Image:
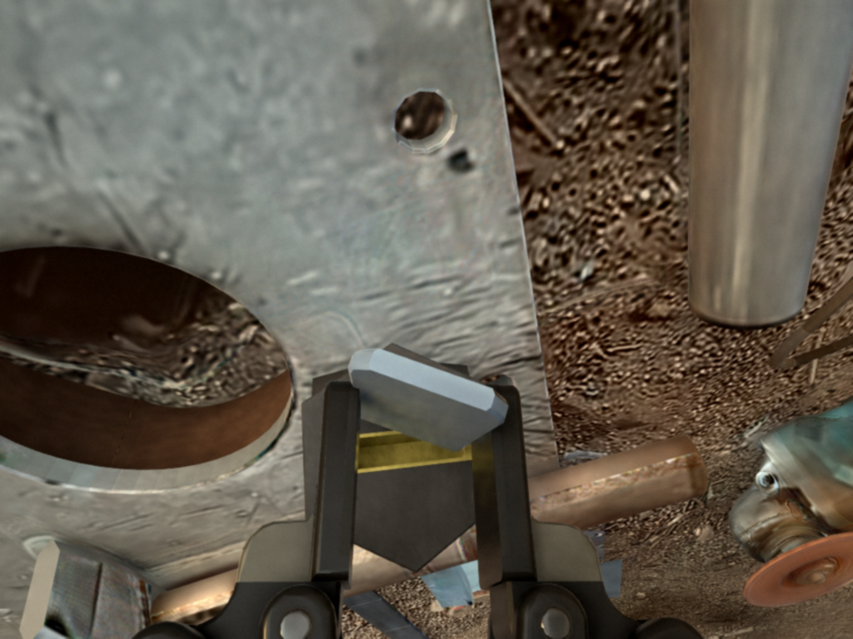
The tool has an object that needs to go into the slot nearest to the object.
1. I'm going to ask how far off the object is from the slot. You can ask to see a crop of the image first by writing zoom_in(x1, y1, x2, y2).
zoom_in(290, 280, 520, 510)
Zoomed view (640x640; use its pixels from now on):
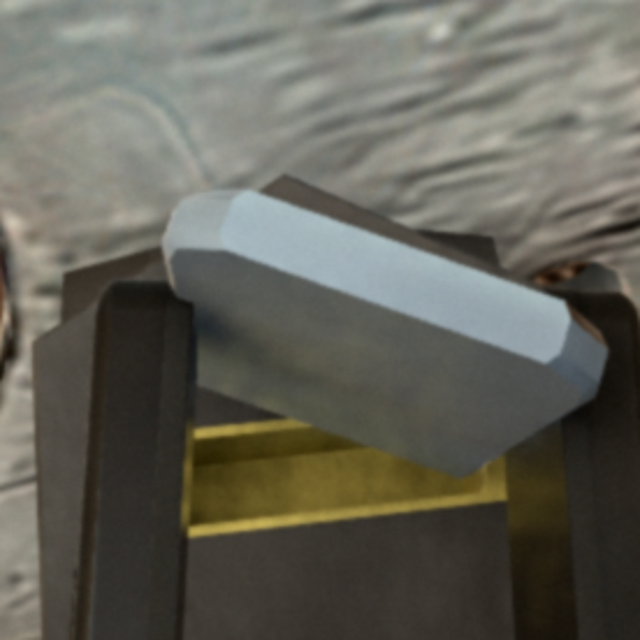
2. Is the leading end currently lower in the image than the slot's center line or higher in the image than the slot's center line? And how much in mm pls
higher, 5.3 mm
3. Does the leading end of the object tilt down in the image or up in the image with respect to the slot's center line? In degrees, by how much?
up, 4°
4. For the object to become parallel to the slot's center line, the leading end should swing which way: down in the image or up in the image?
down
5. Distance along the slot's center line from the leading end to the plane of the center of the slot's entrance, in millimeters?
Can't tell exactly when looking along the axis: probably 0 to 6 mm. A side view would settle it.
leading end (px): [334, 412]
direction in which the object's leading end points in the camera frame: [-0.09, 0.32, 0.94]
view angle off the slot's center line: 9°
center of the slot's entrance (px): [315, 468]
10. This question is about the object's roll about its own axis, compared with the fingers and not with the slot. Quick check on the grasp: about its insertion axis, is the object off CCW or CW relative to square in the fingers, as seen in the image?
CW
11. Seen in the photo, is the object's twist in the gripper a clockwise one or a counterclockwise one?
It's a clockwise twist.
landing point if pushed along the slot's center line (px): [333, 415]
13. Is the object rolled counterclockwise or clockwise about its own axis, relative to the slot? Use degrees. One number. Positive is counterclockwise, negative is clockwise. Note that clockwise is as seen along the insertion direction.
-25
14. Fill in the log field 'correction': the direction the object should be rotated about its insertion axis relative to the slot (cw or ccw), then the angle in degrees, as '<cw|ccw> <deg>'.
ccw 25
